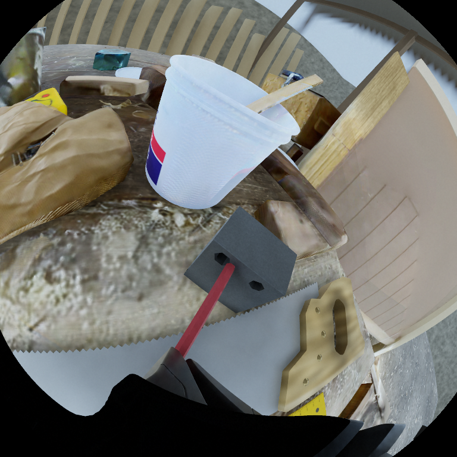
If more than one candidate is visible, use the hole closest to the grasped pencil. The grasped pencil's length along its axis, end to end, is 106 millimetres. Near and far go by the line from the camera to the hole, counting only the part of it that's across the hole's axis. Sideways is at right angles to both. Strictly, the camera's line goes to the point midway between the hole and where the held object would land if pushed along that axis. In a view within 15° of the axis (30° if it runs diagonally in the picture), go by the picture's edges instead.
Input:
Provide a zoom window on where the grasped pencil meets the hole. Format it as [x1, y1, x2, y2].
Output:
[180, 230, 280, 330]
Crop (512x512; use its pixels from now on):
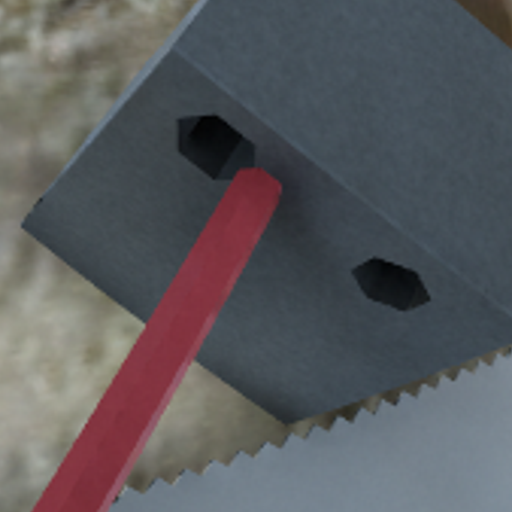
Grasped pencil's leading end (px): [259, 185]
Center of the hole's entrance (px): [215, 148]
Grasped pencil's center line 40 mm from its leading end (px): [92, 473]
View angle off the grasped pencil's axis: 51°
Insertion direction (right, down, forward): [0.43, -0.58, 0.69]
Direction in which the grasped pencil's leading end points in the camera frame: [0.39, -0.54, 0.75]
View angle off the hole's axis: 55°
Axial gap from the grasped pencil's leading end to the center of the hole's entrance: 1.5 mm
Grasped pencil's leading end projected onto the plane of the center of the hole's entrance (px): [264, 176]
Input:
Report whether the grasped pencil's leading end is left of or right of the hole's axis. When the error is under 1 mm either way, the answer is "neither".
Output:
Right
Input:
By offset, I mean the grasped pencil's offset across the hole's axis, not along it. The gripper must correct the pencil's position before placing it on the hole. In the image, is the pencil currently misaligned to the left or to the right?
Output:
To the right
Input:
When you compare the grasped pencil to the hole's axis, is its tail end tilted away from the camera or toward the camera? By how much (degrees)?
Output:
Toward, 5°
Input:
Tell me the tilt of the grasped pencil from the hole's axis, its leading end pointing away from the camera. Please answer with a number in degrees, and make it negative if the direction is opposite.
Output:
5
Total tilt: 5°
